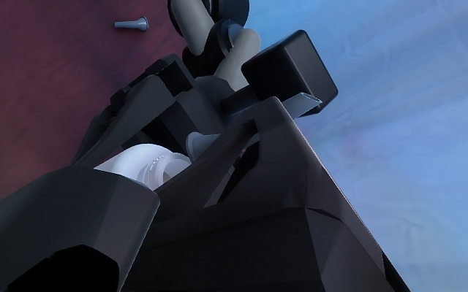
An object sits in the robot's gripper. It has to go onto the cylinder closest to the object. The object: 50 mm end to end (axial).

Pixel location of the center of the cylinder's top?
(182, 182)
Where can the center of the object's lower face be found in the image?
(204, 158)
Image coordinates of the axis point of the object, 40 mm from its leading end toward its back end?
(293, 107)
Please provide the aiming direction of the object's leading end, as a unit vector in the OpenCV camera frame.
[-0.81, 0.46, 0.36]
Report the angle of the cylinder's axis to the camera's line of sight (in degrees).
44°
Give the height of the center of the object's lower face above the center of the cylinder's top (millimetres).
8.5 mm
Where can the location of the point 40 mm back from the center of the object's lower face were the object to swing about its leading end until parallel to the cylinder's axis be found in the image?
(289, 120)
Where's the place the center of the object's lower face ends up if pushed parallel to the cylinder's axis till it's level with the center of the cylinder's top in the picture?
(190, 164)
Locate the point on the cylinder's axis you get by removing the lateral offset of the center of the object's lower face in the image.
(197, 176)
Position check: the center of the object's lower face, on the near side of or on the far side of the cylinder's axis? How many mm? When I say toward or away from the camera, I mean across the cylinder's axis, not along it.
Far side, 7.9 mm
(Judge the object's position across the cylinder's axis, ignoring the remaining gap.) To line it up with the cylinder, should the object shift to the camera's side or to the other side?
the camera's side
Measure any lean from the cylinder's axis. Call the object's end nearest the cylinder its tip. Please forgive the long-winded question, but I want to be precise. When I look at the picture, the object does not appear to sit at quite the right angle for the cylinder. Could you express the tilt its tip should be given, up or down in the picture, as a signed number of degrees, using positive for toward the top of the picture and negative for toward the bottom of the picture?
+6°
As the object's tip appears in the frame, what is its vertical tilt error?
Tip tilted down
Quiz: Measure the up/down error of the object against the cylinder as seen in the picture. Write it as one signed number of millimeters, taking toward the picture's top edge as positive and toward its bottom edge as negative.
+5.3 mm
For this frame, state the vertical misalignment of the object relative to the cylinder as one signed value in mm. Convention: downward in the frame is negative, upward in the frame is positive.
+5.3 mm
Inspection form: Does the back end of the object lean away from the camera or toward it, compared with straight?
The back end leans 14° away from the camera.
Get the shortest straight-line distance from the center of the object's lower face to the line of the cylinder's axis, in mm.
9.5 mm
